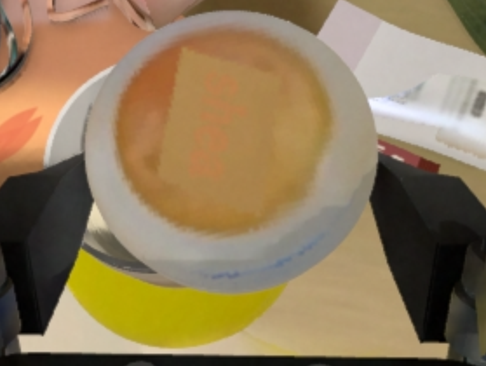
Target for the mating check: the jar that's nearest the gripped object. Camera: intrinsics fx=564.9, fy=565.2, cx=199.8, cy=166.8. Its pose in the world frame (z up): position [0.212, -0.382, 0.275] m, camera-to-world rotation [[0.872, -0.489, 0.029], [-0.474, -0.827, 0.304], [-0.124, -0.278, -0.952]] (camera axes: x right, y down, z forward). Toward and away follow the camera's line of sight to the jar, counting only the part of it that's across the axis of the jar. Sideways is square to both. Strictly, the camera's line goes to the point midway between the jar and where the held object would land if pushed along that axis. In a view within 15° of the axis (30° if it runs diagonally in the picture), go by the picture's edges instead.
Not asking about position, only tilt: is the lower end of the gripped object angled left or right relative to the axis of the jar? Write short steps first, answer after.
Lower end at (229, 158)
10 mm back along its center line: (229, 146)
If it were straight, that would be at (226, 146)
The difference has a component of 2.5 px right
At about 4.1 px/mm, that's 2.5 / 4.1 = 0.6 mm
Its back end leans asin(0.6 / 10) = 3° that way, so its lower end points left
So: left
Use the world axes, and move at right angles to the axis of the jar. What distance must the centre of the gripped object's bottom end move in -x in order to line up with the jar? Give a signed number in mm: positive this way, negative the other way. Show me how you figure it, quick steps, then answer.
Move right ≈ -18.9 mm, along [1.00, -0.06, 0.00]
Move away from the camera ≈ 12.6 mm, along [0.06, 1.00, 0.00]
x: -18.9 × 1.0 + 12.6 × 0.06 = -18.1 mm
So: 18.1
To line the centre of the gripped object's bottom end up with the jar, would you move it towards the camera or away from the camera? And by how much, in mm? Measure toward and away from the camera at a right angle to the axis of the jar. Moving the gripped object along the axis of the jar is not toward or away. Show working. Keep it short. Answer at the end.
Lower end at (229, 158), jar at (150, 156)
Gap along the axis ≈ 6.5 mm
Pushed straight on, it lands at (231, 165)
Its miss has a component of 43.6 px towards the camera
Scale that way ≈ 3.45 px/mm
Offset = 43.6 / 3.45 = 12.6 mm
So: 12.6 mm away
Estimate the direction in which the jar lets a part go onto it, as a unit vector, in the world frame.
[0.00, 0.00, -1.00]
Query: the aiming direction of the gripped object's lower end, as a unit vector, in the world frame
[-0.06, 0.05, -1.00]
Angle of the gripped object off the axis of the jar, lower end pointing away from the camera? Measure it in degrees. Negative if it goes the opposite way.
3
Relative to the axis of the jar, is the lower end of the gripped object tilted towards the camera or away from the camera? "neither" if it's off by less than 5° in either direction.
neither
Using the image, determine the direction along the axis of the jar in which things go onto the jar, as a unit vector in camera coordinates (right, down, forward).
[0.12, 0.28, 0.95]
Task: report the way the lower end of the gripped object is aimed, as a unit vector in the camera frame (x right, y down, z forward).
[0.05, 0.27, 0.96]
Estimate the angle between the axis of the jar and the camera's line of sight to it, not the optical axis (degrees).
21
